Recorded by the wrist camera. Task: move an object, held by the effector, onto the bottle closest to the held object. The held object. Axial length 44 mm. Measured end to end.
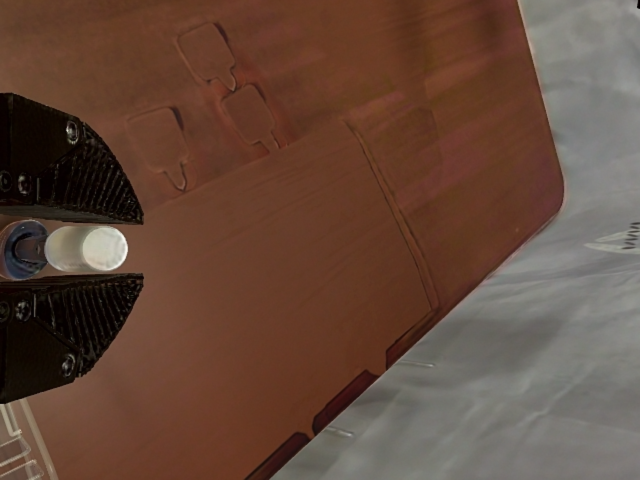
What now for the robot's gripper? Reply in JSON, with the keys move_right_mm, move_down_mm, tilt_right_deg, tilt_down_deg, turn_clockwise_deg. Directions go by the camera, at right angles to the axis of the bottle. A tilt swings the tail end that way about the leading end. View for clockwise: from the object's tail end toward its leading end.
{"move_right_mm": 4.3, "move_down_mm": -0.4, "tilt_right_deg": 0, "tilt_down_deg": -1, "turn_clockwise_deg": 0}
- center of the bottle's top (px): (48, 248)
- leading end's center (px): (69, 248)
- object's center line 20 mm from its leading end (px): (84, 248)
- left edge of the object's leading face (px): (44, 248)
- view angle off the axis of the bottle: 12.4 degrees
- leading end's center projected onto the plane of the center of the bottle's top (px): (38, 249)
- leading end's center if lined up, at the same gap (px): (81, 247)
